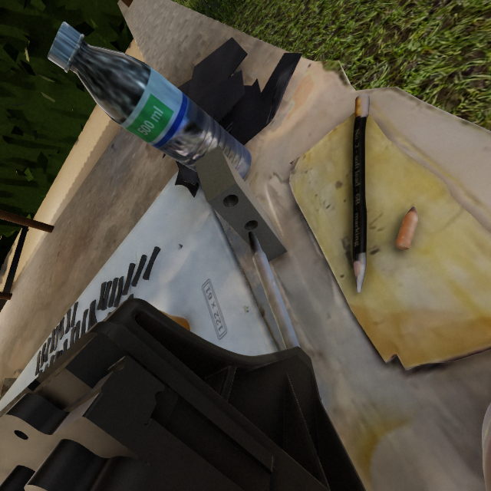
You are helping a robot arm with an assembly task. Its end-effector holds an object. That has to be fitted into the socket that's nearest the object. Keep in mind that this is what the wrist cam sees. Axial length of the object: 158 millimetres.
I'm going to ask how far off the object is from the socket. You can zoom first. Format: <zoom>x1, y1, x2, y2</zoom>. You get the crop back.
<zoom>200, 190, 300, 290</zoom>
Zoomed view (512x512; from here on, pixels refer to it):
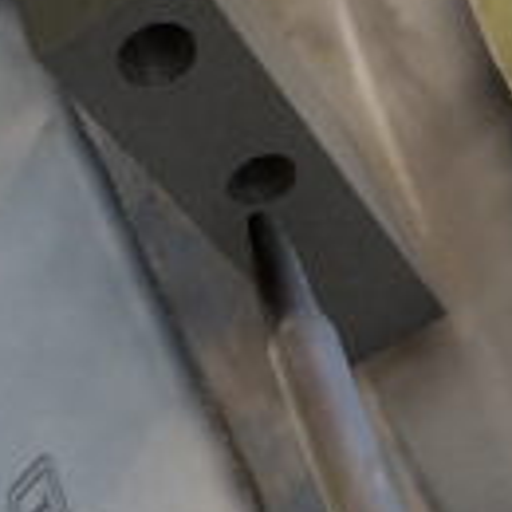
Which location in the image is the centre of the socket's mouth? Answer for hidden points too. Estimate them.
[262, 181]
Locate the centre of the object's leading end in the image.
[258, 216]
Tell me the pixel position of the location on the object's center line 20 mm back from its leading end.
[295, 322]
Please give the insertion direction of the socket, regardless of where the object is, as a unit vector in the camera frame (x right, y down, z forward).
[-0.30, -0.74, 0.60]
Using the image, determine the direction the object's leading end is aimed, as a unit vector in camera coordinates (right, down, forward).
[-0.26, -0.80, 0.54]
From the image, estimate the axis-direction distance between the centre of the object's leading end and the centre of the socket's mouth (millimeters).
4.1
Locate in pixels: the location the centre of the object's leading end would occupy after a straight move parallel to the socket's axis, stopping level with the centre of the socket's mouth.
[249, 197]
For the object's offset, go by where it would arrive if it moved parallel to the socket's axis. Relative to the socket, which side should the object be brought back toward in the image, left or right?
Right
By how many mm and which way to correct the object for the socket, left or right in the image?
2.8 mm right
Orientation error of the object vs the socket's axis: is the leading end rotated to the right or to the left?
right
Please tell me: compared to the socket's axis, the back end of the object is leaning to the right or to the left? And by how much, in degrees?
3 degrees left
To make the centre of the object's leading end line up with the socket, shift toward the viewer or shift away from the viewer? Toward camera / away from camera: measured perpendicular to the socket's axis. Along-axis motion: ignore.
toward
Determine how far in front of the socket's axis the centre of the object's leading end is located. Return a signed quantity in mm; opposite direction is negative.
-2.3
